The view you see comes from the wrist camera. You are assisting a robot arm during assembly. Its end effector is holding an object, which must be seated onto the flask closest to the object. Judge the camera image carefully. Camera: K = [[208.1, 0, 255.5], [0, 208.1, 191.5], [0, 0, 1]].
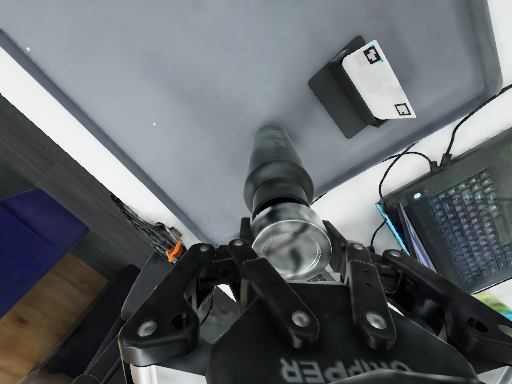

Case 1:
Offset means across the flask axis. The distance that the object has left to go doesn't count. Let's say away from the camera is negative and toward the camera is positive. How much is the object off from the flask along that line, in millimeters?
-4.5 mm

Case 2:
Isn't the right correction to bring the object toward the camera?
Yes

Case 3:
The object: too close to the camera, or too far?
Too far

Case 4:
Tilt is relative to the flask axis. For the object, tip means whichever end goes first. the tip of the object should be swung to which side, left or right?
right
